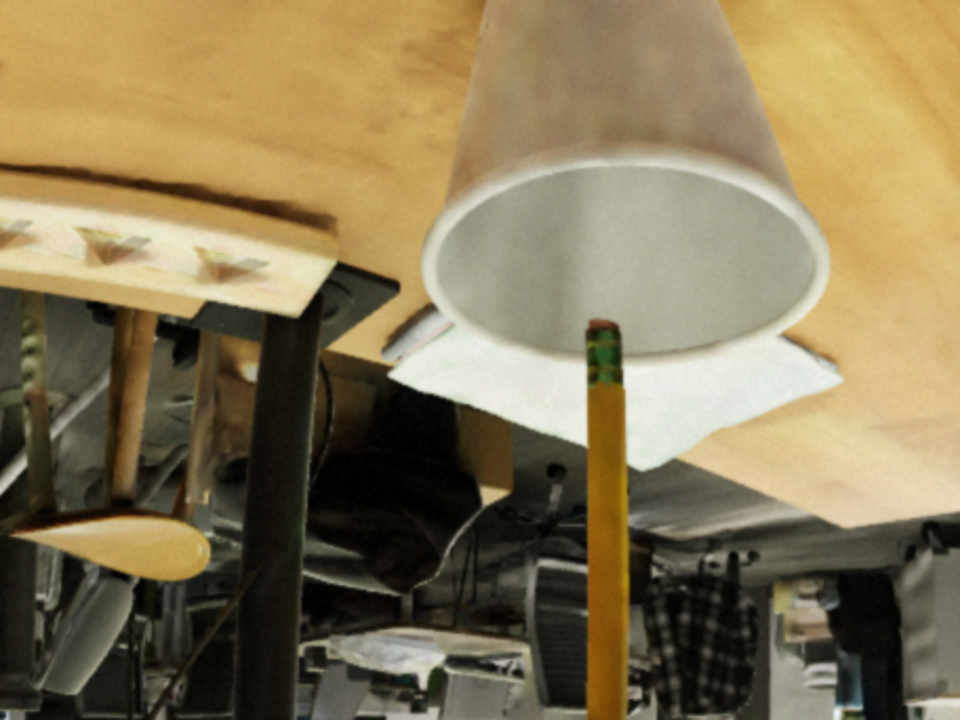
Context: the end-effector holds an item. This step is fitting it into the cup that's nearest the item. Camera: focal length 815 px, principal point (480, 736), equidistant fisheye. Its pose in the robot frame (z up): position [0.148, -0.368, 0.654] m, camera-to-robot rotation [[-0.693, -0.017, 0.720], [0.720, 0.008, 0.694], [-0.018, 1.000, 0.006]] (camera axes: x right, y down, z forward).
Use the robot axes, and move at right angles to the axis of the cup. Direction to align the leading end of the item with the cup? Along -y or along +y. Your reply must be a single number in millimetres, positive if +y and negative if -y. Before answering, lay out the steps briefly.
Move right ≈ 5.6 mm, along [-0.81, 0.59, 0.00]
Move to the far side ≈ -17.0 mm, along [0.59, 0.81, 0.00]
y: 5.6 × 0.59 + -17.0 × 0.81 = -10.5 mm
So: -10.5
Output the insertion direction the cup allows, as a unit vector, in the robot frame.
[0.00, 0.00, -1.00]
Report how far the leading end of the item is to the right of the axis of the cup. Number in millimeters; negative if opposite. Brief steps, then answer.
Leading end at (603, 320), cup at (626, 283)
Gap along the axis ≈ 0.1 mm
Pushed straight in, it lands at (603, 320)
Its miss has a component of 24.6 px left
Scale that way ≈ 4.41 px/mm
Offset = 24.6 / 4.41 = 5.6 mm
So: -5.6
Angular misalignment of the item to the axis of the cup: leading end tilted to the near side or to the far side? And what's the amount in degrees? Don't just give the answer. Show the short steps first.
Leading end at (603, 320)
50 mm back along its center line: (607, 518)
If it were straight, that would be at (607, 518)
The difference has a component of 0.8 px to the near side
At about 1.18 px/mm, that's 0.8 / 1.18 = 0.7 mm
Its back end leans asin(0.7 / 50) = 1° that way, so its leading end points to the far side
So: Far side, 1°
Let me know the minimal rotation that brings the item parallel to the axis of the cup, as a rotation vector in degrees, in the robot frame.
[-1, 0, 0]
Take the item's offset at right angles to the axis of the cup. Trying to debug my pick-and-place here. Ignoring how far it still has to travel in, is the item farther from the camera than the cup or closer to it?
Farther
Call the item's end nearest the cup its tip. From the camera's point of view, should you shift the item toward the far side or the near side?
The near side
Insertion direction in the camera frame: [0.02, -1.00, -0.01]
